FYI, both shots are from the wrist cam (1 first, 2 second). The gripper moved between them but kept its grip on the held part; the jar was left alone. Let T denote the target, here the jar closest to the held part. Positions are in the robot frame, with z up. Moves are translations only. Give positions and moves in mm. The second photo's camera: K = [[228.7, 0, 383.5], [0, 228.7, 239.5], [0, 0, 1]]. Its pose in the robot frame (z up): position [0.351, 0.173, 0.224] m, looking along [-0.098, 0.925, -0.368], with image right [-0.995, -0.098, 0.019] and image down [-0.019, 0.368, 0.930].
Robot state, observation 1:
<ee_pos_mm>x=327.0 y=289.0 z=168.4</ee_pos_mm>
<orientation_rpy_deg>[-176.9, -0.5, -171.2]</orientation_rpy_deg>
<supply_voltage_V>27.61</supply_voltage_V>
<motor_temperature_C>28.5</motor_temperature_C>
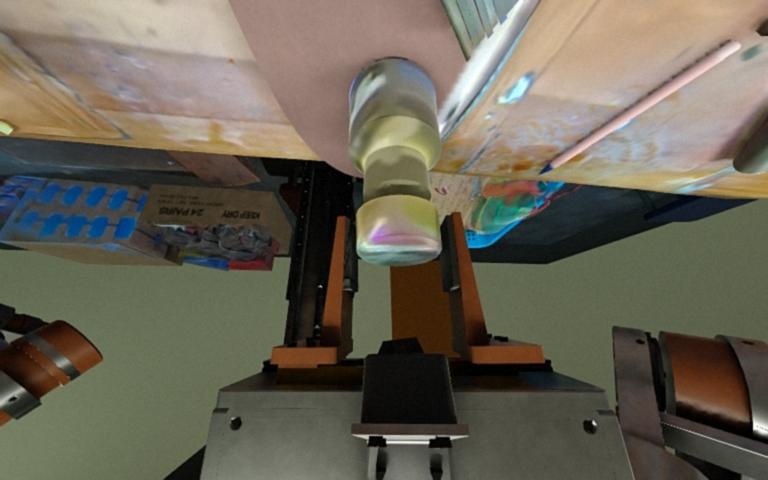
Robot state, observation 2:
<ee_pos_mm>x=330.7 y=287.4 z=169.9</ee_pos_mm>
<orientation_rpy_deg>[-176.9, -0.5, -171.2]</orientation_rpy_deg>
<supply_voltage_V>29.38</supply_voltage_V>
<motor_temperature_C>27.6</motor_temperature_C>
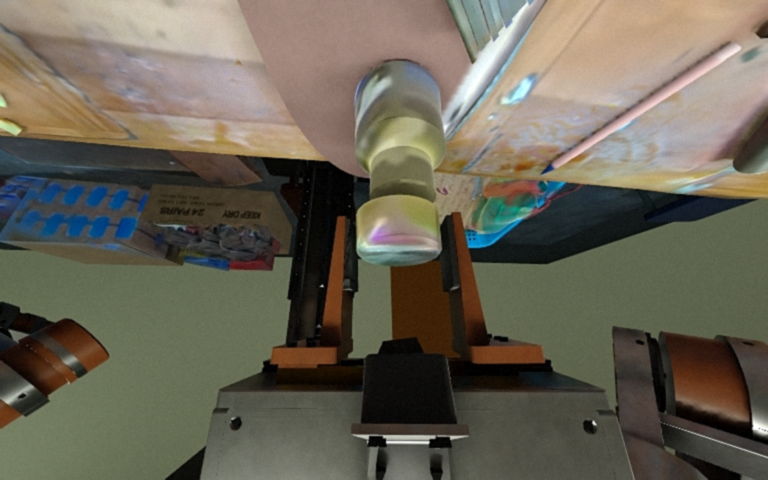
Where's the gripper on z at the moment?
169.9
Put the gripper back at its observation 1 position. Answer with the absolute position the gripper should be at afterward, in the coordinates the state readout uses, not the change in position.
x=327.0 y=289.0 z=168.4
